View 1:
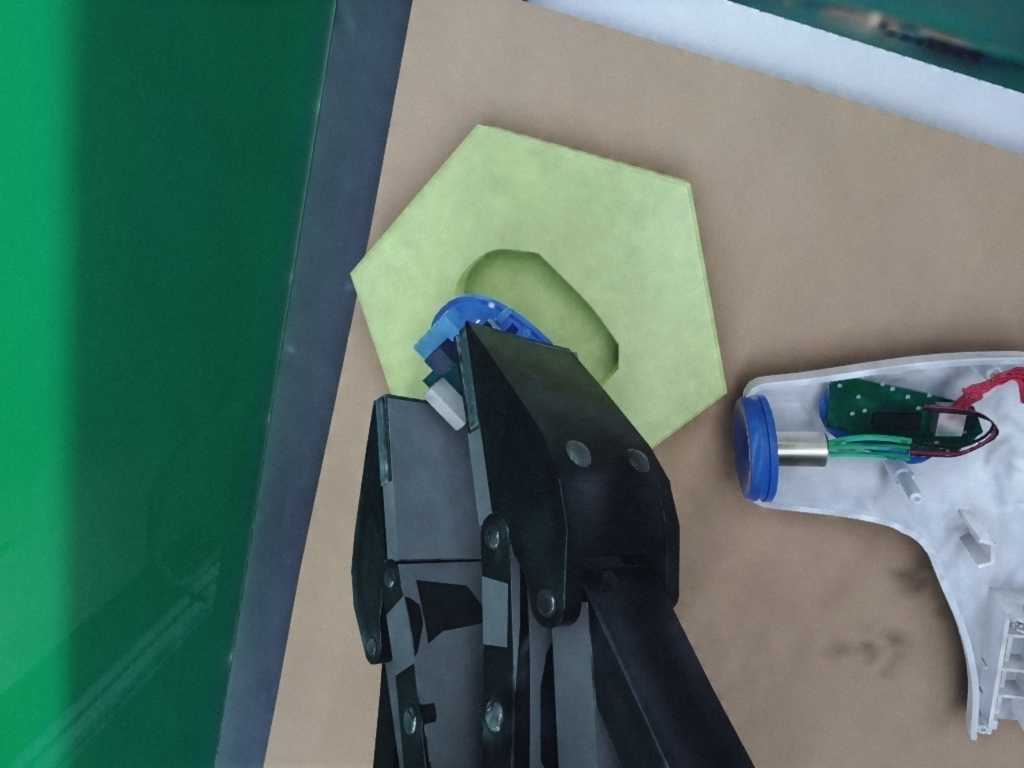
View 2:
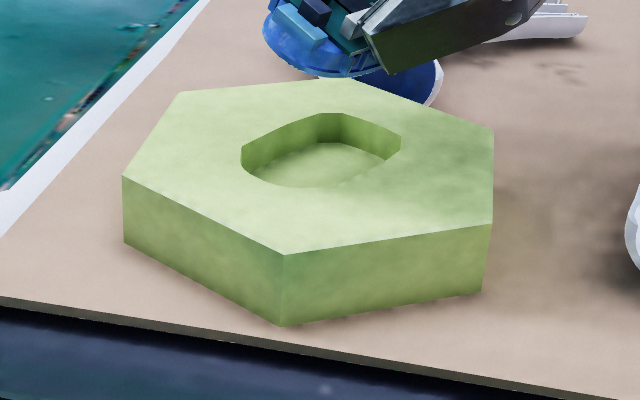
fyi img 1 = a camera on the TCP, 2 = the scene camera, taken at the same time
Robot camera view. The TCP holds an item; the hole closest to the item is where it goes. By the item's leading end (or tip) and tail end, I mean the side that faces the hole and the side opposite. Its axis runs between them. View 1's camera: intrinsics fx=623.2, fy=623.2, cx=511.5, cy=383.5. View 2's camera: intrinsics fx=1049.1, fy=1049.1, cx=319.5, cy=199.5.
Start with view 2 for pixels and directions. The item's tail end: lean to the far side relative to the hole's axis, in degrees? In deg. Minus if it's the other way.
-13

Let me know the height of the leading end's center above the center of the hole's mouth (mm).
32 mm

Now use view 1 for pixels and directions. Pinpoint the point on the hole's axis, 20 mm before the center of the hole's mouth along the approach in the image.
(516, 351)

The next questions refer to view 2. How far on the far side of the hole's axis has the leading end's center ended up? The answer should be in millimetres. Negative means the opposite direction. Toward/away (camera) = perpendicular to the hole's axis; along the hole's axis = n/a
3

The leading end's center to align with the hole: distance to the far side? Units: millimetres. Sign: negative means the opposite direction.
-3

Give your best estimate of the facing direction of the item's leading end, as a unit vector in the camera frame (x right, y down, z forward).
[-0.34, 0.69, 0.64]

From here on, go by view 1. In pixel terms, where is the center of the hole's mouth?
(531, 331)

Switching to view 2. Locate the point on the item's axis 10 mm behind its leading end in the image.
(345, 11)

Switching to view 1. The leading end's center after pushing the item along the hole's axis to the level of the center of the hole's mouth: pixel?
(540, 337)

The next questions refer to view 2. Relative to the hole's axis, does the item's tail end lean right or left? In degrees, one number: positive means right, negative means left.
17

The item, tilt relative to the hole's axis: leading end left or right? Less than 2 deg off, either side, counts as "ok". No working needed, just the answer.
left

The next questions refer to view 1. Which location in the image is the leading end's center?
(517, 373)

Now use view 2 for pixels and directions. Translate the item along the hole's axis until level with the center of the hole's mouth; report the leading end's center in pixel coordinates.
(325, 145)

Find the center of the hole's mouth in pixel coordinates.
(320, 149)

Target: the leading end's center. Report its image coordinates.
(332, 41)

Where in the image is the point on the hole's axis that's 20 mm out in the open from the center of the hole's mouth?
(324, 84)
